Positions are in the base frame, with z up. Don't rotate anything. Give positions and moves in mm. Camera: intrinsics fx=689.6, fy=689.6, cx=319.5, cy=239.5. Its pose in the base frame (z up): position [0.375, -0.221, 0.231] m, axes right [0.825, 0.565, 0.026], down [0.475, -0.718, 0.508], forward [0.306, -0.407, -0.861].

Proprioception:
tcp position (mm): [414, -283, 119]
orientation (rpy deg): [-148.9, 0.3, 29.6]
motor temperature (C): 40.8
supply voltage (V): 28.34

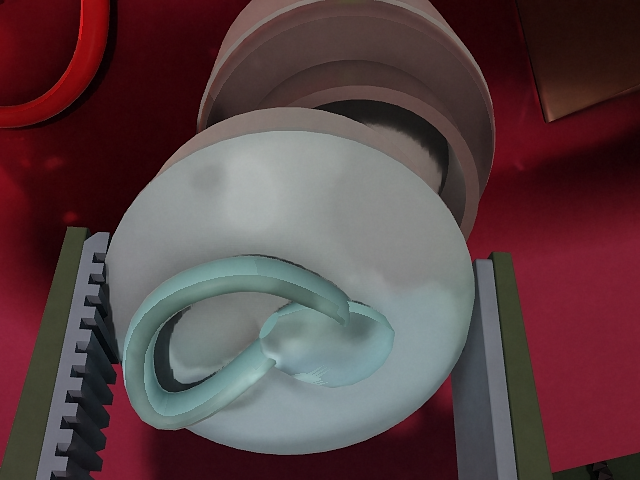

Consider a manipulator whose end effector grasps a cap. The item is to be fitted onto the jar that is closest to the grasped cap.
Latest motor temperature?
40.8 C
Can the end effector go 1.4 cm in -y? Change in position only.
[0, -14, 0]
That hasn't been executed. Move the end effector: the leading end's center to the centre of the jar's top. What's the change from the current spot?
[10, 11, -17]
